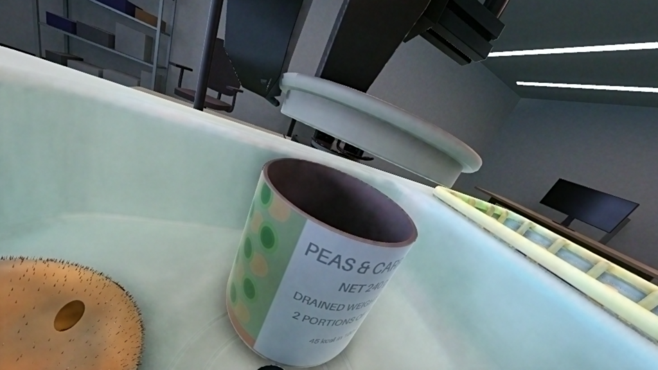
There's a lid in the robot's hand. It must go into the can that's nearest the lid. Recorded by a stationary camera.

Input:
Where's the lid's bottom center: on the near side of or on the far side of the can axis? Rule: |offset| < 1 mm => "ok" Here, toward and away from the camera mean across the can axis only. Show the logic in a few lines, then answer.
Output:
Bottom at [362, 149], can at [342, 191]
Gap along the axis ≈ 18.6 mm
Pushed straight in, it lands at [340, 195]
Its miss has a component of 4.8 px to the near side
Scale that way ≈ 0.85 px/mm
Offset = 4.8 / 0.85 = 5.6 mm
So: Near side
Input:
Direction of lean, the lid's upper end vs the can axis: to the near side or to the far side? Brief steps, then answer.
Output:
If it were straight, the lid would be seen about 84° from end-on
It's seen about 90° from end-on
Its upper end leans 90 - 84 = 6° to the far side, so its bottom points to the near side
So: Far side
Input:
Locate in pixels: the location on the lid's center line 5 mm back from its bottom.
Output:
[368, 135]
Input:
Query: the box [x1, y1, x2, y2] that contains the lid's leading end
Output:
[280, 112, 449, 188]
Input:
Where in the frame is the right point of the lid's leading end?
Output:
[442, 185]
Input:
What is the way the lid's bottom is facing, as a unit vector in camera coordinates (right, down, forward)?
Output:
[-0.40, 0.89, 0.22]
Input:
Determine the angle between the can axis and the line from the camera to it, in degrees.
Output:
72°
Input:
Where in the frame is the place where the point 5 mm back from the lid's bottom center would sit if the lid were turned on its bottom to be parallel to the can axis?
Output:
[368, 135]
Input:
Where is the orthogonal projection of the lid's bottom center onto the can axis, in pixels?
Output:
[362, 147]
